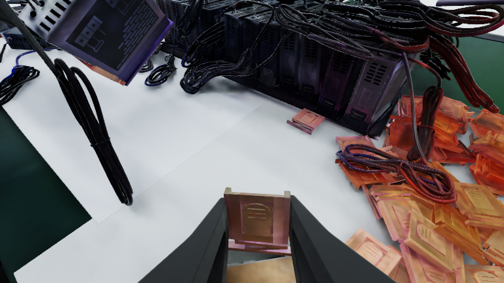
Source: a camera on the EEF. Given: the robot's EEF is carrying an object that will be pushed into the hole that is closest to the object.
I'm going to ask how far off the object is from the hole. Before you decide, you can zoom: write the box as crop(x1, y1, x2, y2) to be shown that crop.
crop(150, 113, 320, 283)
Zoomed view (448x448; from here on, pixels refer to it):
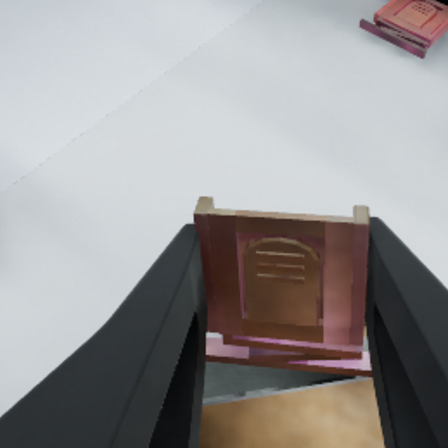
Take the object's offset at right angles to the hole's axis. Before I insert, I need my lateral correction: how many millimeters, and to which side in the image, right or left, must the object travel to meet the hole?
2.9 mm, left
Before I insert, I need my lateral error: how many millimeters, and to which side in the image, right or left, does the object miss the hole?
2.9 mm, right
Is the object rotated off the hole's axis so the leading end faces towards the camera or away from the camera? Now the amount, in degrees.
0 degrees
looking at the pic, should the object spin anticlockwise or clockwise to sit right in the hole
anticlockwise
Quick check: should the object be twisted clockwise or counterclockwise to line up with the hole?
counterclockwise
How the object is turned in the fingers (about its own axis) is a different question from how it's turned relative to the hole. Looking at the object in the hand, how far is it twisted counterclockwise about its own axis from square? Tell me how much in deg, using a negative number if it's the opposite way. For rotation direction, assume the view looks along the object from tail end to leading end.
-8
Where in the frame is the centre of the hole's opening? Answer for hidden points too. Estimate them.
[270, 370]
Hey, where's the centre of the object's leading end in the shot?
[285, 360]
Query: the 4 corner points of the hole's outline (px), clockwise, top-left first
[175, 365], [356, 337], [369, 376], [175, 407]
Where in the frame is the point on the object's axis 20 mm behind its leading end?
[283, 282]
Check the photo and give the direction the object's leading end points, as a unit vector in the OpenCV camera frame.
[0.03, 0.90, 0.44]
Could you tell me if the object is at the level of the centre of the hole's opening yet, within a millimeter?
No
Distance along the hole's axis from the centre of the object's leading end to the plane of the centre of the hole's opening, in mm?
3.2 mm
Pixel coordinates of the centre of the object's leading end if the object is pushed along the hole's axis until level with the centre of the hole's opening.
[285, 371]
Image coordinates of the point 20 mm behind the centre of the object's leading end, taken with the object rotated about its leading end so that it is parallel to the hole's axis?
[282, 282]
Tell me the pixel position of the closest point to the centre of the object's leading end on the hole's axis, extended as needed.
[270, 359]
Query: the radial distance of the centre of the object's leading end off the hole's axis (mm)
2.9
